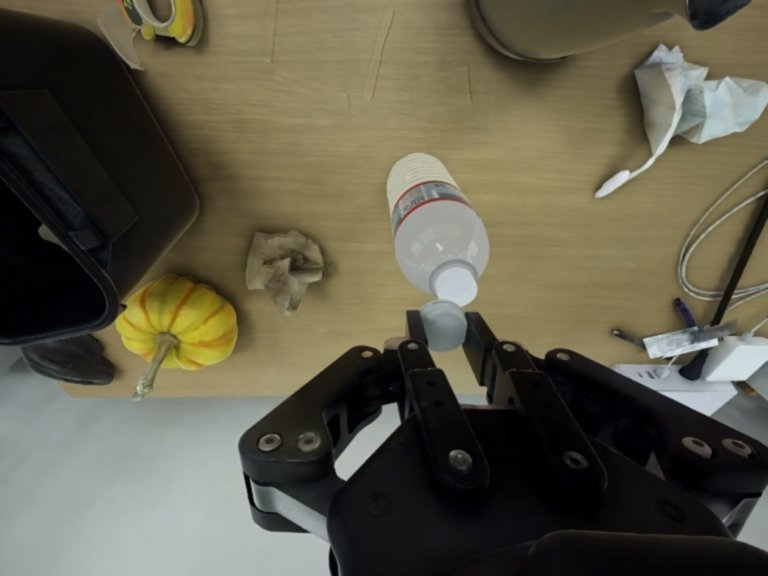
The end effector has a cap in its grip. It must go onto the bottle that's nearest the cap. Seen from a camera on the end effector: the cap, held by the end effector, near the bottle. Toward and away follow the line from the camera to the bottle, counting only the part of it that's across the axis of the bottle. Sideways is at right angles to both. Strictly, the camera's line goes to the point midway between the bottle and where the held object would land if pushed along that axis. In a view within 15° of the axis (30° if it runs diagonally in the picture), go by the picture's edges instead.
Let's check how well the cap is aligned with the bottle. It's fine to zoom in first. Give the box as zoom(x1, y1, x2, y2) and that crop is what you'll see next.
zoom(400, 260, 530, 390)
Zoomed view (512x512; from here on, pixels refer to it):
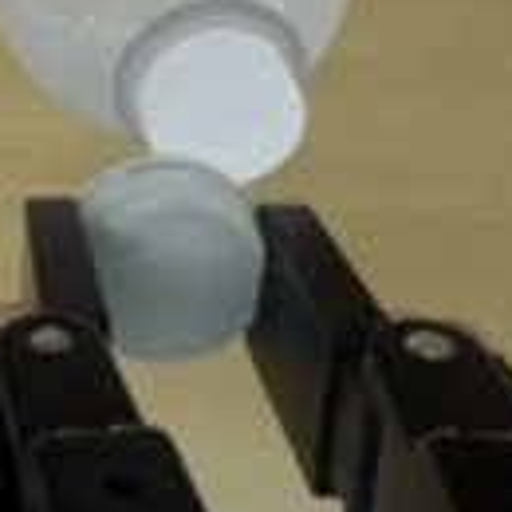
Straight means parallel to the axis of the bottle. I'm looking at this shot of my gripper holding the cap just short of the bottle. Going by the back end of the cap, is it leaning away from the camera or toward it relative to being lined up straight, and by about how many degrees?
Toward the camera, 11°
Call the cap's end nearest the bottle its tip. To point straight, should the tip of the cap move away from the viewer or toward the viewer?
toward
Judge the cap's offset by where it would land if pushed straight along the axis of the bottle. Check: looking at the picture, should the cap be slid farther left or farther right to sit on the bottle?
Farther right
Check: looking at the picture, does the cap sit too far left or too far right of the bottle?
Too far left
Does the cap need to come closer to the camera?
Yes.
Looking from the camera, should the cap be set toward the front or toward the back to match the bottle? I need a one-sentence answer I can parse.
It should be set toward the front.
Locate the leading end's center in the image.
(157, 241)
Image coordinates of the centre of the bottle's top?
(227, 129)
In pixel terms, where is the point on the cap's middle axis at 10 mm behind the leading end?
(168, 280)
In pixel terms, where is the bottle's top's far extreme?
(243, 185)
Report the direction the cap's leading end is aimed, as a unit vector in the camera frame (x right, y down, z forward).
[0.02, -0.43, 0.90]
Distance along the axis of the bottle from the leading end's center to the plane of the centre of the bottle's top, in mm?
8.8 mm
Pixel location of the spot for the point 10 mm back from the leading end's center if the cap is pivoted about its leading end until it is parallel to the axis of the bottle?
(170, 291)
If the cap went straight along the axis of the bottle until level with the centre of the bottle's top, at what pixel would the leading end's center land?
(146, 200)
